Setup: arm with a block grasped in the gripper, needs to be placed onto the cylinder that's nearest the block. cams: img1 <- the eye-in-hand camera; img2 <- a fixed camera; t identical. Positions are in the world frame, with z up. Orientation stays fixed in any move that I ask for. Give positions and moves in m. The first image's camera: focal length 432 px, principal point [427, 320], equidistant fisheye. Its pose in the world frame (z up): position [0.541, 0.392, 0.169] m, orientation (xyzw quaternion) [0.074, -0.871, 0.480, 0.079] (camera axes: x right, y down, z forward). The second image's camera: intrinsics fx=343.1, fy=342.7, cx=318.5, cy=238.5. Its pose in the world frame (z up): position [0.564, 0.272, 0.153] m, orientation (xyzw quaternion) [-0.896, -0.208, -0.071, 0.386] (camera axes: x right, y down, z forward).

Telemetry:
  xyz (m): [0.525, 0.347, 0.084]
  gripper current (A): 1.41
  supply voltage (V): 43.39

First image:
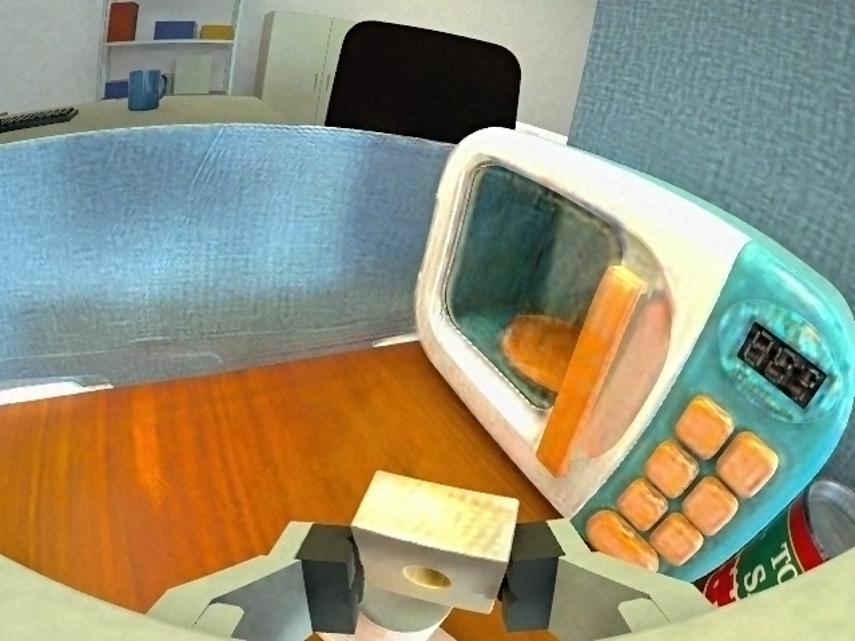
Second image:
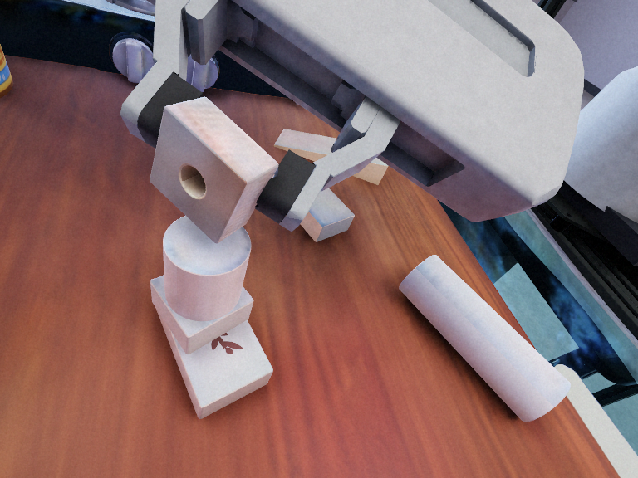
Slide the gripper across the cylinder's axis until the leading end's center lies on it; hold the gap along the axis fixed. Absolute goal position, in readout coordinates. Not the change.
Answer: [0.531, 0.345, 0.084]

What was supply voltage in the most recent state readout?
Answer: 43.39 V

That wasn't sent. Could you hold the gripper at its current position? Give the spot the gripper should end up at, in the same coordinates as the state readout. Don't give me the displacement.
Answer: [0.525, 0.347, 0.084]
